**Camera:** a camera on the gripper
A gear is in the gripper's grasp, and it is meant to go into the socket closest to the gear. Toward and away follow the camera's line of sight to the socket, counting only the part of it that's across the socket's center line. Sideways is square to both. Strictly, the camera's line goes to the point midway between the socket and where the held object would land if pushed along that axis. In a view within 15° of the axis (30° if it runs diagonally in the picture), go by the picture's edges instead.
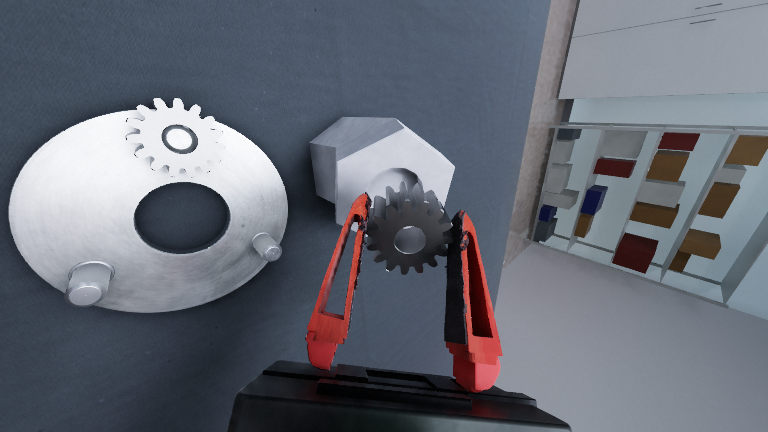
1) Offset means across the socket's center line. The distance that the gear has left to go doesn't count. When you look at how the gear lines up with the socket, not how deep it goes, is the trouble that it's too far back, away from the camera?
No
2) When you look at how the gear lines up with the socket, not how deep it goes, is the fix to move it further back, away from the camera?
Yes
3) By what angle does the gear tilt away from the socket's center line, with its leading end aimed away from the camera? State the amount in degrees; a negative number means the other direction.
10
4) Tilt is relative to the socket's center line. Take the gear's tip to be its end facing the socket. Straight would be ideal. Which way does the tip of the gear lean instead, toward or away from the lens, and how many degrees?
Away from the lens, 10°
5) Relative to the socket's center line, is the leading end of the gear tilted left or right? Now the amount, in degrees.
right, 6°
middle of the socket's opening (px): [394, 195]
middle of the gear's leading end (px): [405, 216]
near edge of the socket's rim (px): [383, 170]
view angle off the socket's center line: 32°
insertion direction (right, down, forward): [-0.18, -0.55, 0.82]
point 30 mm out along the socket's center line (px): [404, 218]
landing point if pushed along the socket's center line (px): [389, 181]
